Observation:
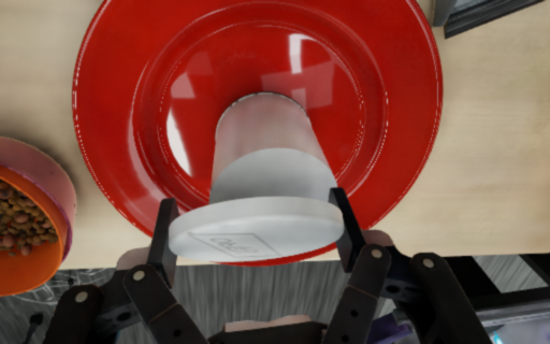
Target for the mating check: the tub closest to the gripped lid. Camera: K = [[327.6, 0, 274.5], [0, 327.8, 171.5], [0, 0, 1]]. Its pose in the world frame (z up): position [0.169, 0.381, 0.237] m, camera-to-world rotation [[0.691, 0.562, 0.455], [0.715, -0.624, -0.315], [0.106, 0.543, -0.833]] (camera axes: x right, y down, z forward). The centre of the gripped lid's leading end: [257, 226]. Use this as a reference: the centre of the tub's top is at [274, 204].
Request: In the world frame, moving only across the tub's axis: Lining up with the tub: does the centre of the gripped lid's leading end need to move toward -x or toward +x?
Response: +x

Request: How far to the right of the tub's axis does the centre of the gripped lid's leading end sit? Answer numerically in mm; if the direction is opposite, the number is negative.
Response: -10

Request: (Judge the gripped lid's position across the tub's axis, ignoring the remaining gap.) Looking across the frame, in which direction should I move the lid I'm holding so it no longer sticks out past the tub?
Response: To the right.

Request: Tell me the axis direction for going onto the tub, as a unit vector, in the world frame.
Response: [0.00, 0.00, -1.00]

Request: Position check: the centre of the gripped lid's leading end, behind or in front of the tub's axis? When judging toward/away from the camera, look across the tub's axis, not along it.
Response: In front

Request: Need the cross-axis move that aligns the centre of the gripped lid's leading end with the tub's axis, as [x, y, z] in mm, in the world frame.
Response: [15.9, 0.5, 0.0]

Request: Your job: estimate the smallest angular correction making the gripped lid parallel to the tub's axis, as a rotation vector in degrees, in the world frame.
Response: [-22, -23, 0]

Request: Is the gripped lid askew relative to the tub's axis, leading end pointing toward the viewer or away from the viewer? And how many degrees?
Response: Toward, 32°

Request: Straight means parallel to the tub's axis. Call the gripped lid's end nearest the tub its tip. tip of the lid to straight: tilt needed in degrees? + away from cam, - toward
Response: +32°

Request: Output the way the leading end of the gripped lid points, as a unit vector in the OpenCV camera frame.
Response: [-0.10, -0.90, 0.42]

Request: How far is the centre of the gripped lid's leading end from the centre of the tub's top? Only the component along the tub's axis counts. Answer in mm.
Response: 29 mm

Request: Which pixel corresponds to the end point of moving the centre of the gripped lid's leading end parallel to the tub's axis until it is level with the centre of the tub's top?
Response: [254, 190]
